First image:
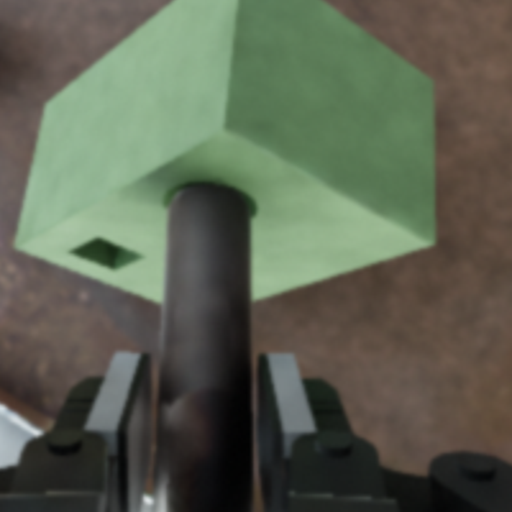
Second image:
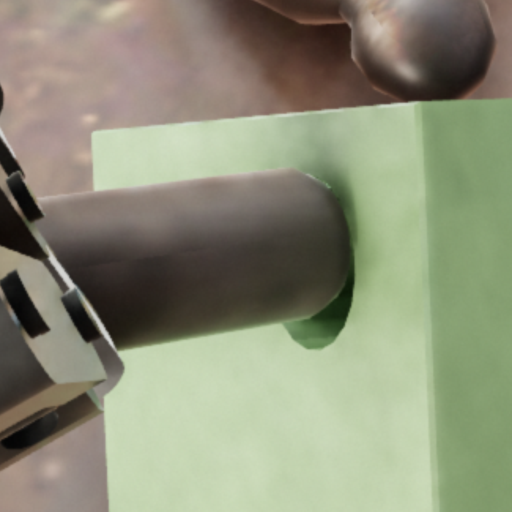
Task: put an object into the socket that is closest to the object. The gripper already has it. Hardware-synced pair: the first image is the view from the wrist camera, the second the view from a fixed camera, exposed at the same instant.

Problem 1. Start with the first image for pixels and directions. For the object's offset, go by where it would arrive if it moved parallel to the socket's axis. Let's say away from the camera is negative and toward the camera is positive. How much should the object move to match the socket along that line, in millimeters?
-4.2 mm

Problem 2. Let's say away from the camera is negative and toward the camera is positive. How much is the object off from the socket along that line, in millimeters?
+4.2 mm

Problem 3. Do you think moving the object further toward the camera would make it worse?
Yes

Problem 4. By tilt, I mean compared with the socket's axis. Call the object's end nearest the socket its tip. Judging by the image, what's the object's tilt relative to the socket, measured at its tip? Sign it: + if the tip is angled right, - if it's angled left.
-5°

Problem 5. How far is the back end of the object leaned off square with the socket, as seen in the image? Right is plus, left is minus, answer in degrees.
5°

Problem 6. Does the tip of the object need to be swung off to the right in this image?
Yes.
